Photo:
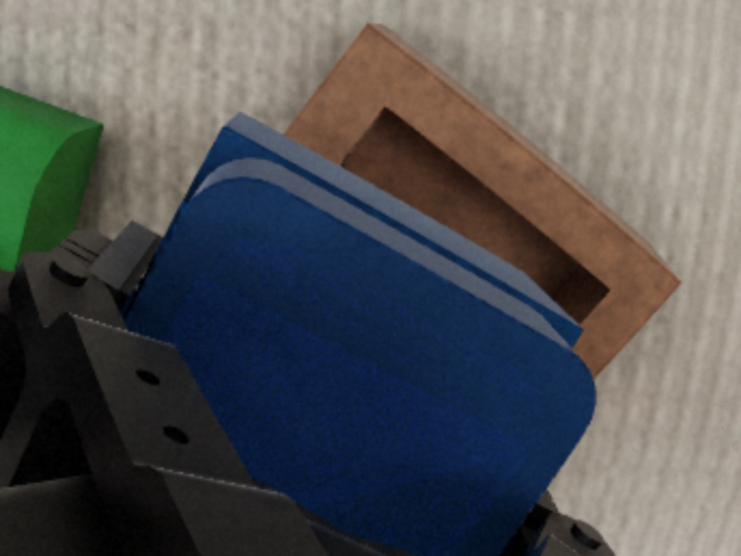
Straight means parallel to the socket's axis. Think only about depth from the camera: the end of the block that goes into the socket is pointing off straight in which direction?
Away from the camera

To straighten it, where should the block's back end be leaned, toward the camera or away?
It should be leaned away from the camera.

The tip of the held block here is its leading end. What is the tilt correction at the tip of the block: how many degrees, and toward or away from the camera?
5° toward the camera

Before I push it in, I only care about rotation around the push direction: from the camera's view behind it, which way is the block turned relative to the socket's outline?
Counterclockwise

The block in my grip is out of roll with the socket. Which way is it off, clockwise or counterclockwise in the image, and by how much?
Counterclockwise, by 8°.

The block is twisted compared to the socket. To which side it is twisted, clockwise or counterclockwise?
Counterclockwise

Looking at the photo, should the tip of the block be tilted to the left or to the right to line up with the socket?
To the right.

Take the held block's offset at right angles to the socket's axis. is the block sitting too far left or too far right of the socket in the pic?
too far left

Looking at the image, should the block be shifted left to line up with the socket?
No

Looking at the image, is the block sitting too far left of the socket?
Yes
